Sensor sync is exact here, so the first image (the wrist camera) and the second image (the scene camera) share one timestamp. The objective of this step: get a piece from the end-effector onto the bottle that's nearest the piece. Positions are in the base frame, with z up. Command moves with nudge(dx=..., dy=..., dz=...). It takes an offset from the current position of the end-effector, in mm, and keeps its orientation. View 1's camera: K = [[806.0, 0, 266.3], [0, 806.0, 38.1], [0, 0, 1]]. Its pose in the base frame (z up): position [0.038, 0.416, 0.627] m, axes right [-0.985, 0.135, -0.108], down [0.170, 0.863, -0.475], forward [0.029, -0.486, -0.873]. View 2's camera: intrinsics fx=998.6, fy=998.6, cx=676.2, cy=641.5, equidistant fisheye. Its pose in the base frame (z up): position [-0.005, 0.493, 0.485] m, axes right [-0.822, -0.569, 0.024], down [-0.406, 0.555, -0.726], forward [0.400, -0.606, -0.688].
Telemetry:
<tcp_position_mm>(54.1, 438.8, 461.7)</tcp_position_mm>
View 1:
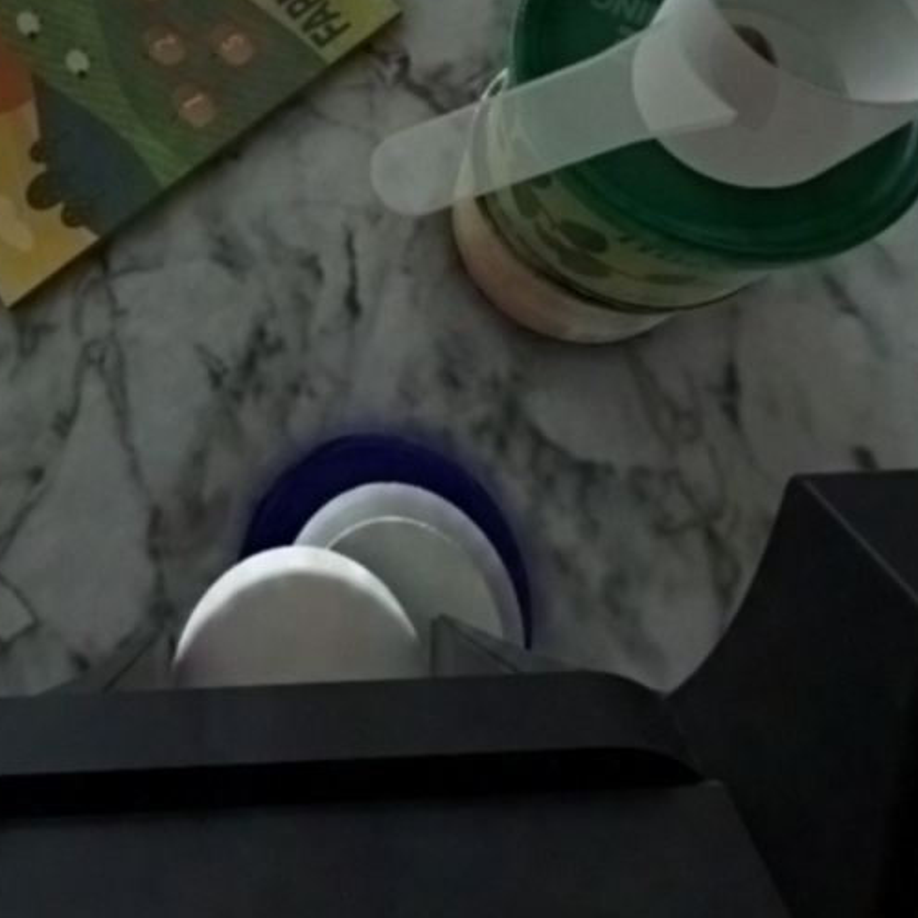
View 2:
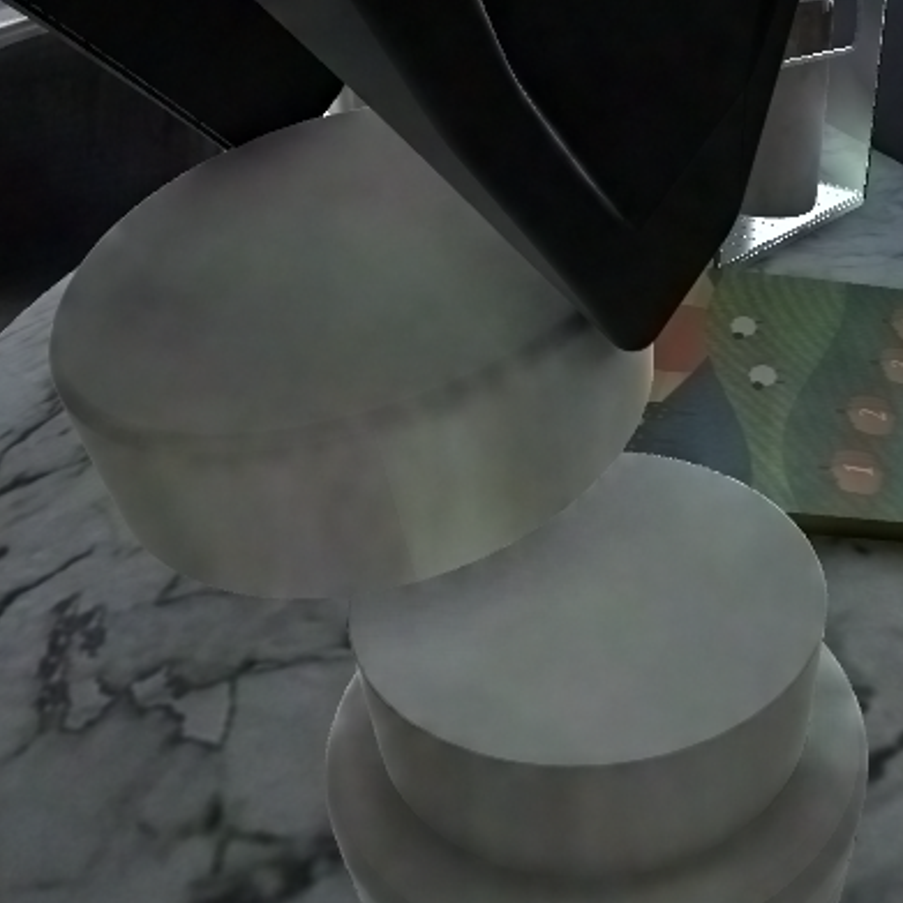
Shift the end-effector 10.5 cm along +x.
nudge(dx=105.0, dy=0.0, dz=0.0)
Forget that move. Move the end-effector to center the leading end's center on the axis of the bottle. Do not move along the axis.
nudge(dx=-19.2, dy=-3.8, dz=0.0)
